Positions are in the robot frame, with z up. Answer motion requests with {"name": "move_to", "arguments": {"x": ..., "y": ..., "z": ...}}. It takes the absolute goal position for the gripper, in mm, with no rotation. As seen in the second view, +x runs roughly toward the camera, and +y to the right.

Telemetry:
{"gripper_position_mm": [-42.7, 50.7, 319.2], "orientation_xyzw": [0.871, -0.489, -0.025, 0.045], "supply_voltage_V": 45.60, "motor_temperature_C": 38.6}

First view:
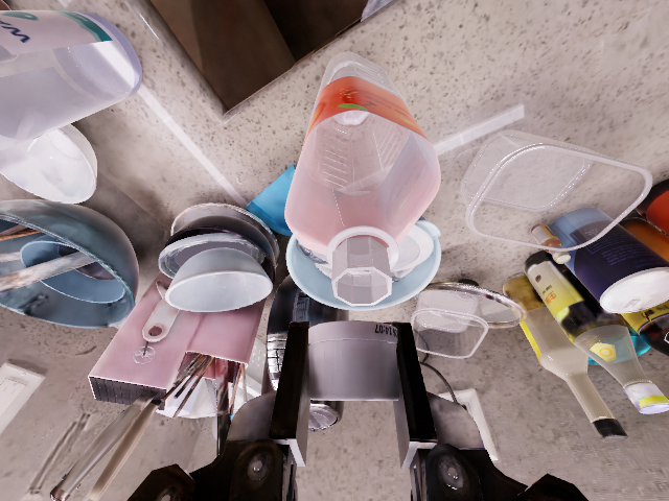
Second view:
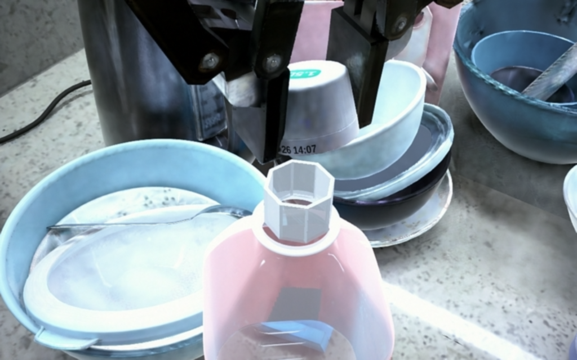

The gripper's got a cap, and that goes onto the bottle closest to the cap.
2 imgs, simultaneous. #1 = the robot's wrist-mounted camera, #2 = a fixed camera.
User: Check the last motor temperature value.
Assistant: 38.6 C
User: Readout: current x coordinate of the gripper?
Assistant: -42.7 mm
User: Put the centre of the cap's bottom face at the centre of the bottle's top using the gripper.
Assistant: {"name": "move_to", "arguments": {"x": -40.6, "y": 47.0, "z": 299.5}}
